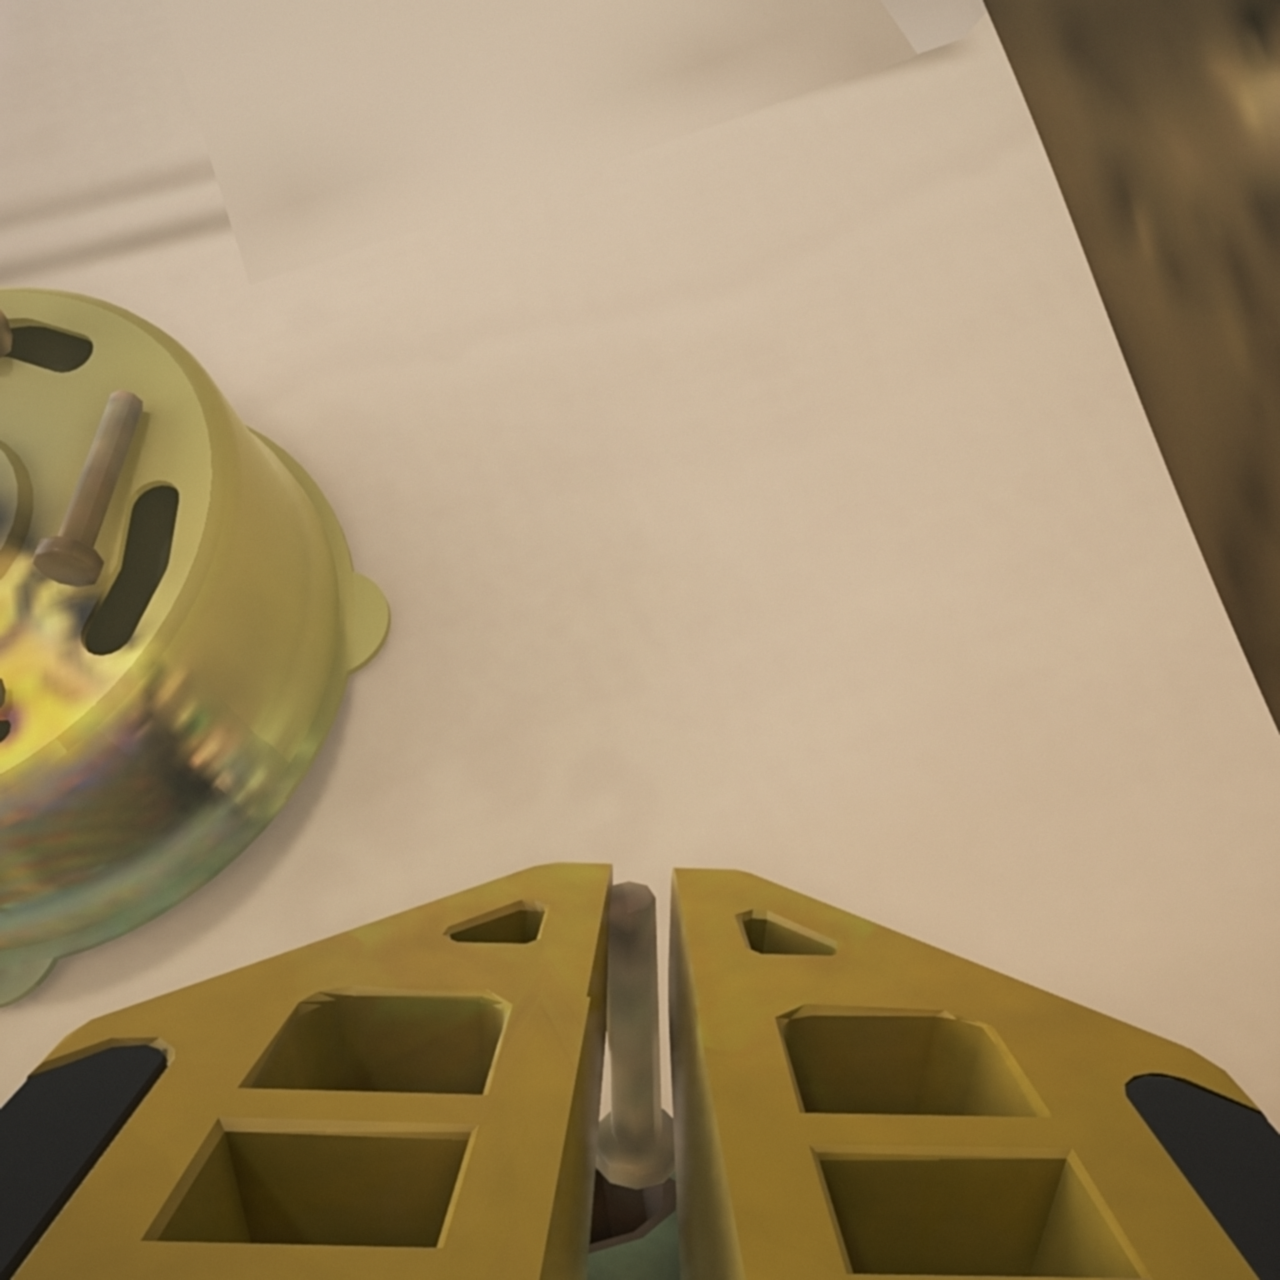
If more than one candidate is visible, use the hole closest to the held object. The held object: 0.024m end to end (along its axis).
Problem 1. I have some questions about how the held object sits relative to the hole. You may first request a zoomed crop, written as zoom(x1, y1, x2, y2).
zoom(320, 670, 930, 1280)
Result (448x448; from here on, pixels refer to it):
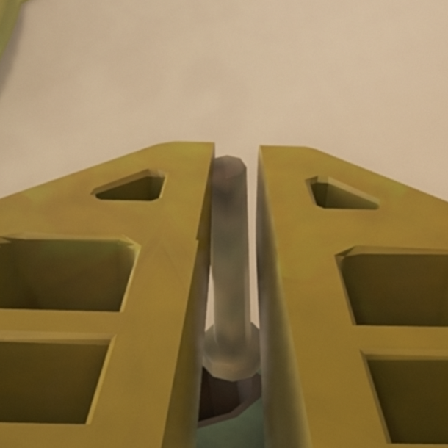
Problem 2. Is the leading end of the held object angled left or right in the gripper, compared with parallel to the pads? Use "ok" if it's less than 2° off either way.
right
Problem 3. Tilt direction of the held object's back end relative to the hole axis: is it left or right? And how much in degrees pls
right, 5°
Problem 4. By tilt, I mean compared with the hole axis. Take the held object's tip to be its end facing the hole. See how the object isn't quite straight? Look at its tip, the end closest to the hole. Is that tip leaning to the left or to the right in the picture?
Left
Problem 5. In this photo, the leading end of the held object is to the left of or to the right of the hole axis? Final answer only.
right
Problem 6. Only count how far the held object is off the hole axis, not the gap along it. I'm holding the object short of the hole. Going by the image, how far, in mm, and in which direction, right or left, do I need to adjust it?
3.7 mm, left
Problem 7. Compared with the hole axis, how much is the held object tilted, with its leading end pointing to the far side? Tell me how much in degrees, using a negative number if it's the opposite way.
18
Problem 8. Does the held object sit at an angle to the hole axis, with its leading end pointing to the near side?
no
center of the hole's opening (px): (202, 392)
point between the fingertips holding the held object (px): (231, 183)
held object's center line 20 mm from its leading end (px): (227, 200)
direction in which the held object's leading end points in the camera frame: [0.03, 0.91, 0.42]
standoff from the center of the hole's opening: 3.5 mm
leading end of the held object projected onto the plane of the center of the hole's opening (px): (238, 388)
